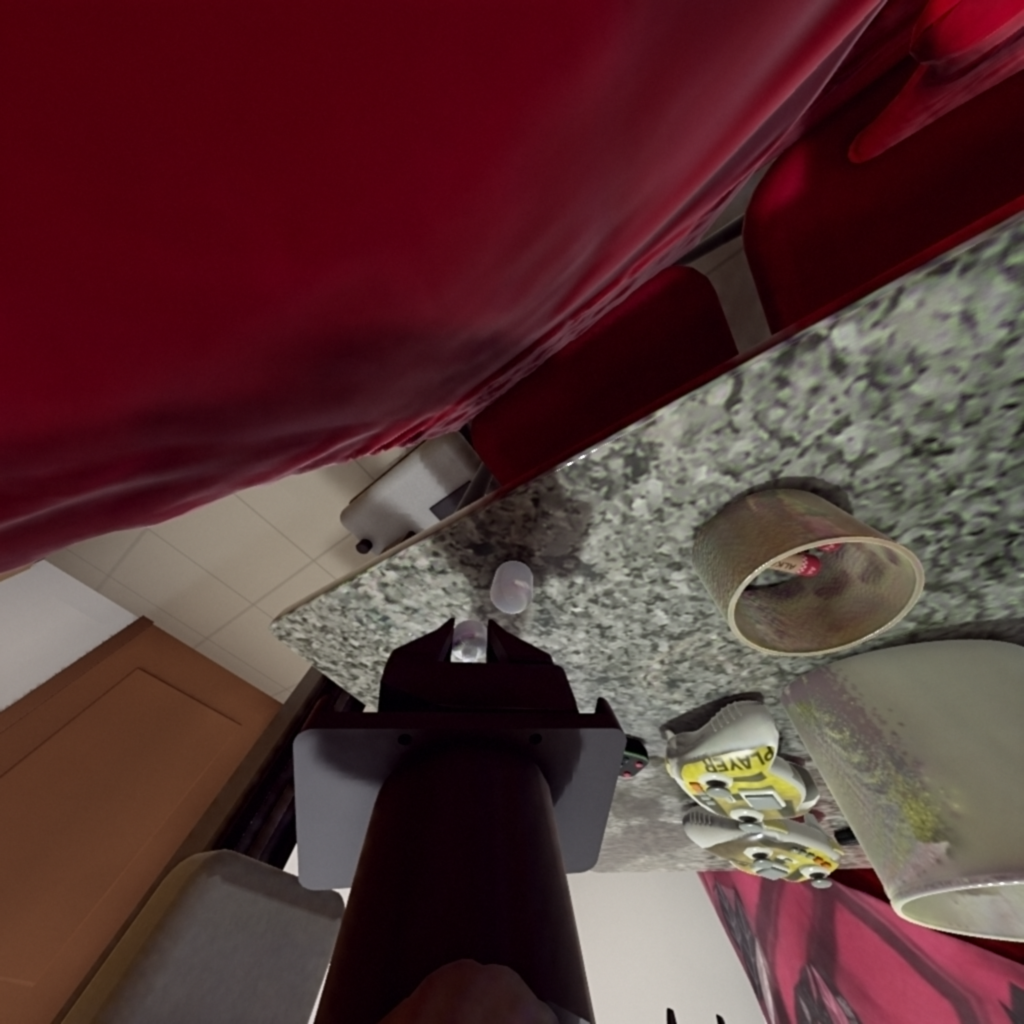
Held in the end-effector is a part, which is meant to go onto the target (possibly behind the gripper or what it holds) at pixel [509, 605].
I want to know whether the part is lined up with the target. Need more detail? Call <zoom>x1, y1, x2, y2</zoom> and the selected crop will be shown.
<zoom>360, 540, 520, 700</zoom>
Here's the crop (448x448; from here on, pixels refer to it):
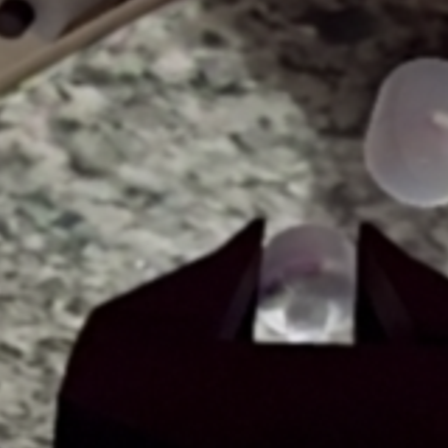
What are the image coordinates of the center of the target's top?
(419, 182)
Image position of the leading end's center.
(308, 258)
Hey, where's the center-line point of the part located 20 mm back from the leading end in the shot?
(305, 330)
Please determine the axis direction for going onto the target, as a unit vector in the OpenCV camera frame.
[0.11, -0.49, 0.86]
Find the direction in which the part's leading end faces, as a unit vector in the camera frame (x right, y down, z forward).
[-0.09, -0.42, 0.91]
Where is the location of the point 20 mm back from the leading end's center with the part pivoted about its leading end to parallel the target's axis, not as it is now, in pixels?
(287, 335)
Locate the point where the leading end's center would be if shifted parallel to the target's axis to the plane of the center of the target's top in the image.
(321, 212)
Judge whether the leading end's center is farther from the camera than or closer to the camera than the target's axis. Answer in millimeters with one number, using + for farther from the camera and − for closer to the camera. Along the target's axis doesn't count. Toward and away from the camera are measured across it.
17.4
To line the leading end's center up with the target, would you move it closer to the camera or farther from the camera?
closer
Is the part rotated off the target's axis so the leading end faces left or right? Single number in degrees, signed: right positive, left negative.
-10
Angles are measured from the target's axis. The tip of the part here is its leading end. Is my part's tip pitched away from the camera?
Yes.
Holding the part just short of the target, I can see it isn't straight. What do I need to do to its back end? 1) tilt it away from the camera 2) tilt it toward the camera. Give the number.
1
